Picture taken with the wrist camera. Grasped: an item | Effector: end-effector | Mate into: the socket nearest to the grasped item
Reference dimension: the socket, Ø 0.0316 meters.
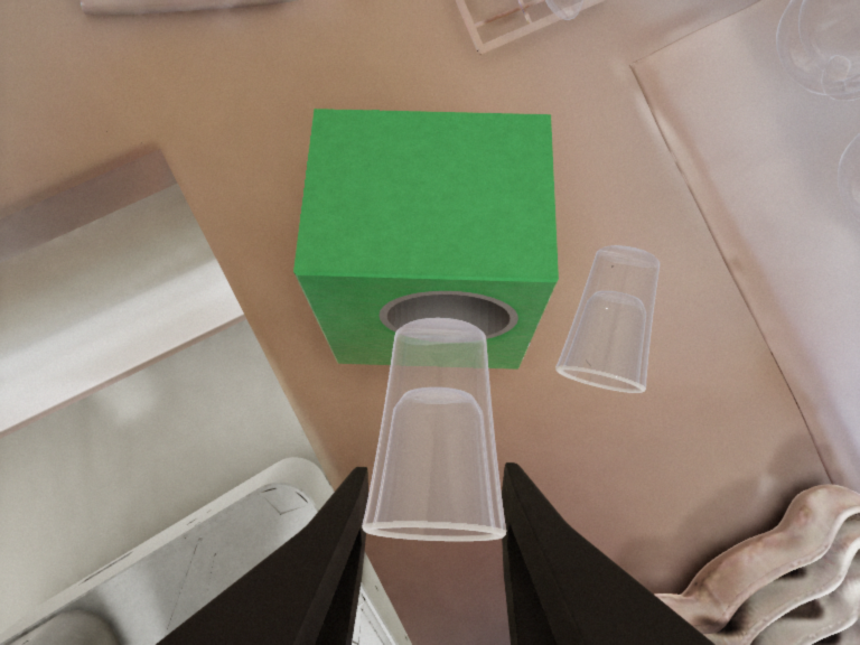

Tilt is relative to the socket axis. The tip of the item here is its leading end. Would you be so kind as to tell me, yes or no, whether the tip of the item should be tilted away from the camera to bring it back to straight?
No

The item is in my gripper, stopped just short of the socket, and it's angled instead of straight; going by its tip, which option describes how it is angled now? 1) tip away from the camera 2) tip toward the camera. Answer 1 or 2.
1

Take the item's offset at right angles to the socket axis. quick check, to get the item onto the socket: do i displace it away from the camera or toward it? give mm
toward the camera, 8 mm

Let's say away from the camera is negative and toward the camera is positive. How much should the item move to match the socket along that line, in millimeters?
+8 mm

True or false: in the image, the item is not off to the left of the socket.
False

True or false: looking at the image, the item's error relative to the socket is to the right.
False

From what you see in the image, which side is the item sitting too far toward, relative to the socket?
The left
